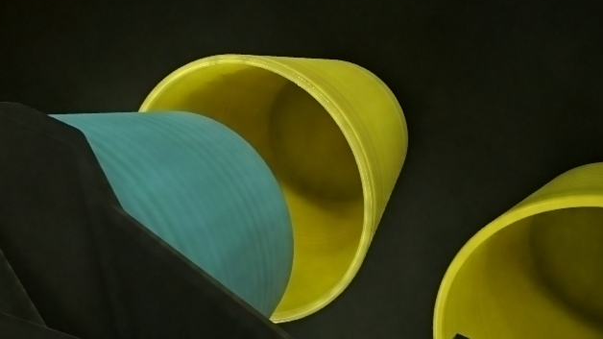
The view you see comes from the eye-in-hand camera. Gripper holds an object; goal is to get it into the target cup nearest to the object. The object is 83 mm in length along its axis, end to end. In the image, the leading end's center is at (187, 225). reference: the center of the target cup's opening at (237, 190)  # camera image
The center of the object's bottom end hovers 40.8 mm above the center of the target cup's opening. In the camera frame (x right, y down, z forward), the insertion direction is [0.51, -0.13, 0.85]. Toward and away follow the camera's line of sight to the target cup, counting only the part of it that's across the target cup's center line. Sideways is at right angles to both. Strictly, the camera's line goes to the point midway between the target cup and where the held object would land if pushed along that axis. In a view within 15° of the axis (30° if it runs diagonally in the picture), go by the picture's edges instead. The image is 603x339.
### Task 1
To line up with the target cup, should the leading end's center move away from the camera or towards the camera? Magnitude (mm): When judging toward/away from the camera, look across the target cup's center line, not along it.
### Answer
8 mm away

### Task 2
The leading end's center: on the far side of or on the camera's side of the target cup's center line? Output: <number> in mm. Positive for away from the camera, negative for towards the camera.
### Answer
-8
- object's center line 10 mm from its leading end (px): (165, 238)
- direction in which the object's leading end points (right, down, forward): [0.52, -0.11, 0.85]
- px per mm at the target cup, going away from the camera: 3.0
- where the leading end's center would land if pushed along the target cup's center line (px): (259, 181)
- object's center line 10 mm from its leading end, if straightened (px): (165, 238)
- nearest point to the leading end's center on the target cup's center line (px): (163, 236)
